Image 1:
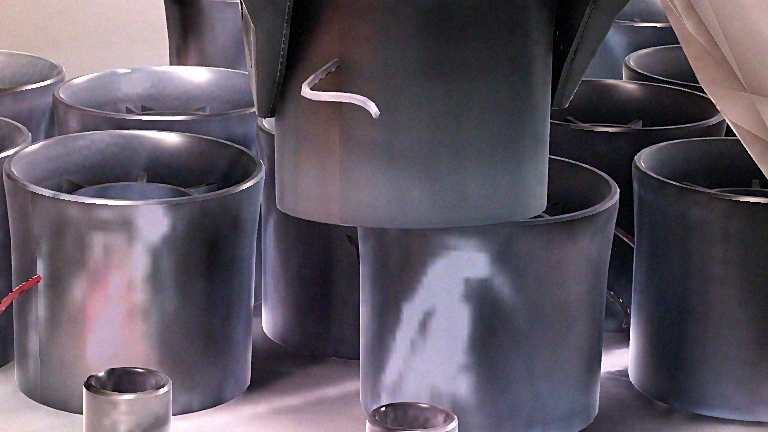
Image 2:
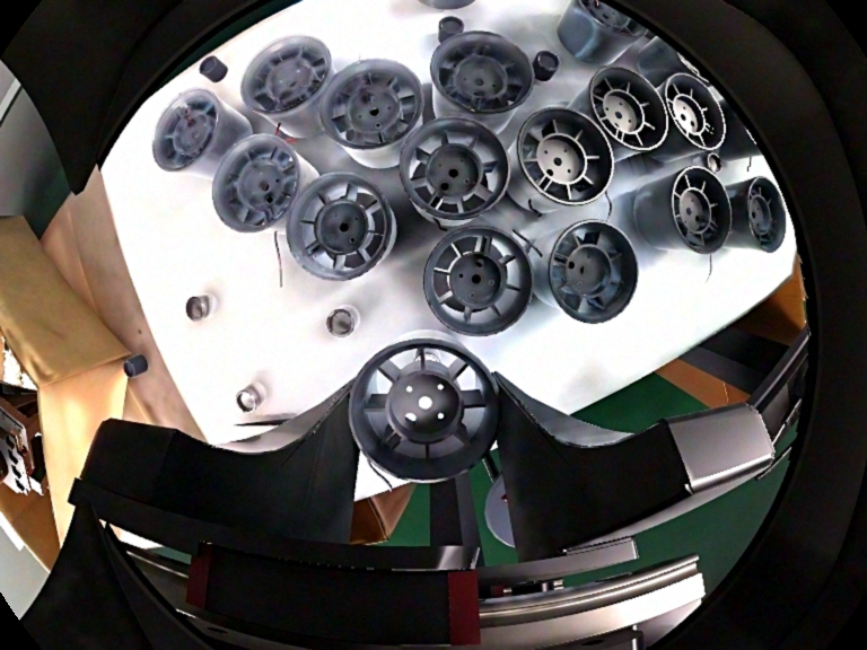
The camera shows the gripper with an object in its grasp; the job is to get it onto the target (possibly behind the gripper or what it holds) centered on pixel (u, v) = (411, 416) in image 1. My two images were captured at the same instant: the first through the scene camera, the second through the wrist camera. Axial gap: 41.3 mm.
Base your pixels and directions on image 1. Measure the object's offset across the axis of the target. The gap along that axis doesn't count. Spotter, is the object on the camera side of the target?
No
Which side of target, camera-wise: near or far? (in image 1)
Far.
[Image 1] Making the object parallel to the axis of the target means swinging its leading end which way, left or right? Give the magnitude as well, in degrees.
Left, 1°
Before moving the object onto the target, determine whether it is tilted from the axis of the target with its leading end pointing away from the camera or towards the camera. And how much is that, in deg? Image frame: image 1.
Towards, 6°
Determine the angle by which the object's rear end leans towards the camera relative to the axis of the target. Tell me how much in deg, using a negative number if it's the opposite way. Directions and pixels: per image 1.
-6
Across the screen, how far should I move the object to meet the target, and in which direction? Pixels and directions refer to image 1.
1.5 mm to the right
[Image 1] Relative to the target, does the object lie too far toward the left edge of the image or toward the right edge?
It lies too far toward the left edge.
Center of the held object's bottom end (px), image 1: (411, 204)
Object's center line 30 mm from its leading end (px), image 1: (412, 50)
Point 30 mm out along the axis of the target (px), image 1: (416, 269)
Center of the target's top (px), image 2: (427, 366)
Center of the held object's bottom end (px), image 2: (426, 381)
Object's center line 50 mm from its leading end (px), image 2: (424, 416)
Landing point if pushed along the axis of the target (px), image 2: (426, 357)
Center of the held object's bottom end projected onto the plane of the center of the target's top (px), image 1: (404, 406)
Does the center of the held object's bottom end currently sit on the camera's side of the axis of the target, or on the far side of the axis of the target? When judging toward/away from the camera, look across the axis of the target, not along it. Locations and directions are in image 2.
Camera's side
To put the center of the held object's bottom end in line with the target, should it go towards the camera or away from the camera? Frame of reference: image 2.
Away
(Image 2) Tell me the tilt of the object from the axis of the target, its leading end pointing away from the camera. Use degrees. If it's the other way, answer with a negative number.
6
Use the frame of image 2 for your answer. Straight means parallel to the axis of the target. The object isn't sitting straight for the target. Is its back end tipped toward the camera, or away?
Toward
